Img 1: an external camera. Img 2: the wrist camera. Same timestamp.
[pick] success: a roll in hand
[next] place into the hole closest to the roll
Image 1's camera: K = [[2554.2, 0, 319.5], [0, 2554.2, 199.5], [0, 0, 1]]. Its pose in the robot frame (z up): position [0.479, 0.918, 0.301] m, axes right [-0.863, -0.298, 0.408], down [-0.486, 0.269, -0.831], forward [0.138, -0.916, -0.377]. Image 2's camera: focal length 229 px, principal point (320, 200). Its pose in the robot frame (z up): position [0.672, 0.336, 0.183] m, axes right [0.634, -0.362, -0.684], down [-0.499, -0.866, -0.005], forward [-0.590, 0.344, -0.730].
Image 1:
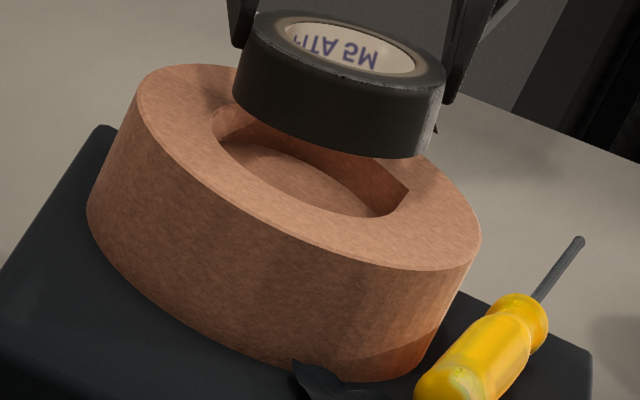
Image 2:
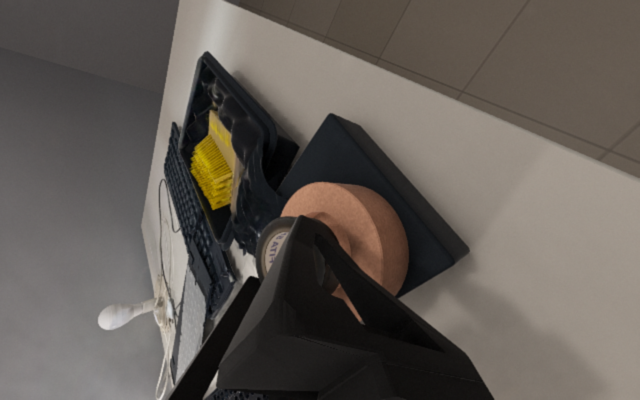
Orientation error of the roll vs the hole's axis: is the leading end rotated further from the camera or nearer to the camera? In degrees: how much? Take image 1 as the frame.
nearer, 3.1 degrees

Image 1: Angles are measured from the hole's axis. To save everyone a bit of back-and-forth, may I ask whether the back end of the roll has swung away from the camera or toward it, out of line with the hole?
Away

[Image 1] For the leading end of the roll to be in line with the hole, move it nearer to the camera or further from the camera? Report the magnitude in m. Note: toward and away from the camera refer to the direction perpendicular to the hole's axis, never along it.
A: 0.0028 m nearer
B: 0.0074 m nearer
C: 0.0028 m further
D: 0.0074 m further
A

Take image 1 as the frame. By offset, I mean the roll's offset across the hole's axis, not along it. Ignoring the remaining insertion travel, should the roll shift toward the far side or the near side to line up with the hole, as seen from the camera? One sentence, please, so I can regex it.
It should shift toward the near side.

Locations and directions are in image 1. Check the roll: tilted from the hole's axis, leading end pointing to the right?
yes

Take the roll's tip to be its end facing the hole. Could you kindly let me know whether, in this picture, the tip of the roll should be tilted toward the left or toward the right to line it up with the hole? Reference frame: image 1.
The tip should be tilted toward the left.

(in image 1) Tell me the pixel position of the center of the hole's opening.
(312, 160)

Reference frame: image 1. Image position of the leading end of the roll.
(337, 117)

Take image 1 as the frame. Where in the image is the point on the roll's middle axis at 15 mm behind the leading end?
(354, 59)

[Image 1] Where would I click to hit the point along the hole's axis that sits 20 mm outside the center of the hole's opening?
(346, 89)

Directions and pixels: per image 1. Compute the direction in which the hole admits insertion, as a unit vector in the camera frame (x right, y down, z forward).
[-0.41, 0.83, 0.38]

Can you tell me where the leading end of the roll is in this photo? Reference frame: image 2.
(305, 260)

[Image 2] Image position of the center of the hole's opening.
(317, 252)

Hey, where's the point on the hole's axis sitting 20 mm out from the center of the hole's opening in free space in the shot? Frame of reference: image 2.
(293, 258)

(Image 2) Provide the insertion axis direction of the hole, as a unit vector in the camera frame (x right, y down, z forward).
[0.68, 0.00, 0.73]

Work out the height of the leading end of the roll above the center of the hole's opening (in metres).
0.0117 m

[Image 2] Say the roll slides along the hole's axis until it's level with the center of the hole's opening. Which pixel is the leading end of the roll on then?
(319, 257)

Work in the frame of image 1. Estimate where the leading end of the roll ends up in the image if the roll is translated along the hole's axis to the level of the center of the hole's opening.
(317, 158)
